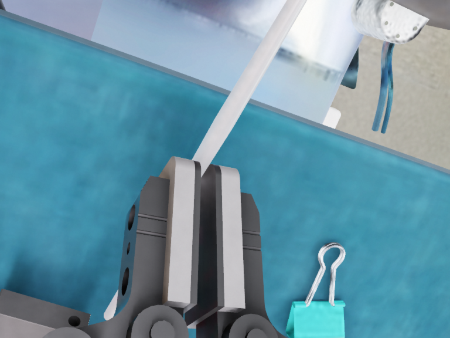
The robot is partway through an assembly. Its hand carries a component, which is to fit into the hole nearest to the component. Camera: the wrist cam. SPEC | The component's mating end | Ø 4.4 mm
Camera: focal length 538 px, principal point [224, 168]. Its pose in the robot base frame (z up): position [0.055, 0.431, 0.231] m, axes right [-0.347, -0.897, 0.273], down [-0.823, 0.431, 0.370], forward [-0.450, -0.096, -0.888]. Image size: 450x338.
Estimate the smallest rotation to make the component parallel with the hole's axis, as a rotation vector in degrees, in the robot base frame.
[9, 7, -4]

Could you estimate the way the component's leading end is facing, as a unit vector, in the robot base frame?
[-0.67, 0.53, -0.52]

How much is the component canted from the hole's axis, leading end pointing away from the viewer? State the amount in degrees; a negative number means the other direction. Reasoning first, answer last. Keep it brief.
If it were straight, the component would be seen about 38° from end-on
It's seen about 25° from end-on
Its rear end leans 38 - 25 = 13° toward the viewer, so its leading end points away from the viewer
Final answer: 13

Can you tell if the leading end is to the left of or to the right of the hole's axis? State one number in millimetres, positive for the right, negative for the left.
11.4

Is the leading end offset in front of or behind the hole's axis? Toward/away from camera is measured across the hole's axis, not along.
in front

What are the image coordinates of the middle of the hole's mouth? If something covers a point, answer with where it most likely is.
[74, 321]

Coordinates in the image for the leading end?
[108, 316]

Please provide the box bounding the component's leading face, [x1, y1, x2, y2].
[103, 310, 114, 321]

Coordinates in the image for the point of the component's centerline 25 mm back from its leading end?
[124, 289]

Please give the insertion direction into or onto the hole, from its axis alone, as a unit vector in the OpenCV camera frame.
[-0.44, 0.71, 0.55]

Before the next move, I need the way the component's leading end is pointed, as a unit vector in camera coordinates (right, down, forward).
[-0.39, 0.59, 0.71]

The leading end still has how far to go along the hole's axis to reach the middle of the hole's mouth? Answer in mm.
23.2 mm

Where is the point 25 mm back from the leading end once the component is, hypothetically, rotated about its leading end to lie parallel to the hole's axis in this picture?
[130, 278]

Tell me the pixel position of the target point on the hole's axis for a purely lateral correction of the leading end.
[90, 289]
